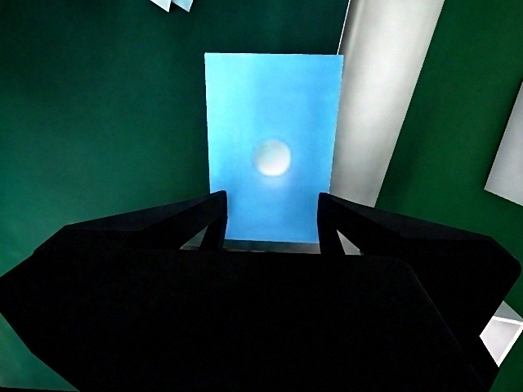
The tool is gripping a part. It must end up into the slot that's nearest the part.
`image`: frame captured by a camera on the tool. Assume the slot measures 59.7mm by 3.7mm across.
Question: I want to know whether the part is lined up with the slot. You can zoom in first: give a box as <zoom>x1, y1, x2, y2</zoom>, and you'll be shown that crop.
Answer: <zoom>120, 20, 410, 310</zoom>
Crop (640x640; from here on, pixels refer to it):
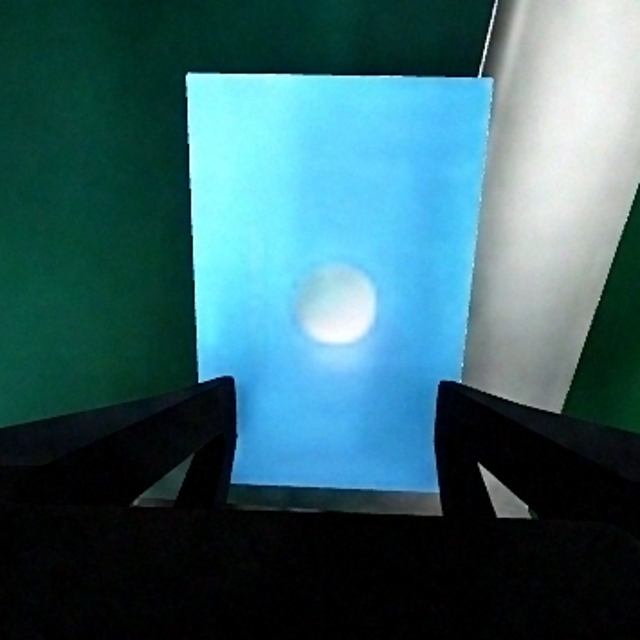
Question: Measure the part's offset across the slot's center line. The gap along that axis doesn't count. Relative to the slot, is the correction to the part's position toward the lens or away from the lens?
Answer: Away from the lens
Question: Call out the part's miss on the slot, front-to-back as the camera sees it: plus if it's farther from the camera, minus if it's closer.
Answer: -5.1 mm
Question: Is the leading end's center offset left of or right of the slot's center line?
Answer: Right
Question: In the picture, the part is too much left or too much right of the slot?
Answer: Too much right
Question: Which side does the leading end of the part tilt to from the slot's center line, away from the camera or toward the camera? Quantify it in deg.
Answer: Toward, 1°
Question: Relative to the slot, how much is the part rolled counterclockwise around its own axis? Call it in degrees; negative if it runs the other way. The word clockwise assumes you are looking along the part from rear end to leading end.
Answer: 4
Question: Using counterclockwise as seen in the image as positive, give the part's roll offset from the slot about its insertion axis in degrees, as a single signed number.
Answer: 4
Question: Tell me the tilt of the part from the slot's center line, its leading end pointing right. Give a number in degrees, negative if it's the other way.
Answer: -1
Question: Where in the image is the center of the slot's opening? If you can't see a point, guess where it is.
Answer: (251, 508)
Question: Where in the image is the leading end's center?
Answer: (324, 486)
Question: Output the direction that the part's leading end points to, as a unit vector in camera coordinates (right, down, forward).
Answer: [-0.02, 0.95, 0.31]
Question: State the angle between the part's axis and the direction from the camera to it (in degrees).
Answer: 62°
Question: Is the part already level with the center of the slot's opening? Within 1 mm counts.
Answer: No
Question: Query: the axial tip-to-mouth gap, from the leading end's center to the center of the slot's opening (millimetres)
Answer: 8.7 mm
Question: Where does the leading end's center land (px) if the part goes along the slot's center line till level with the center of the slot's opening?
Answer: (323, 518)
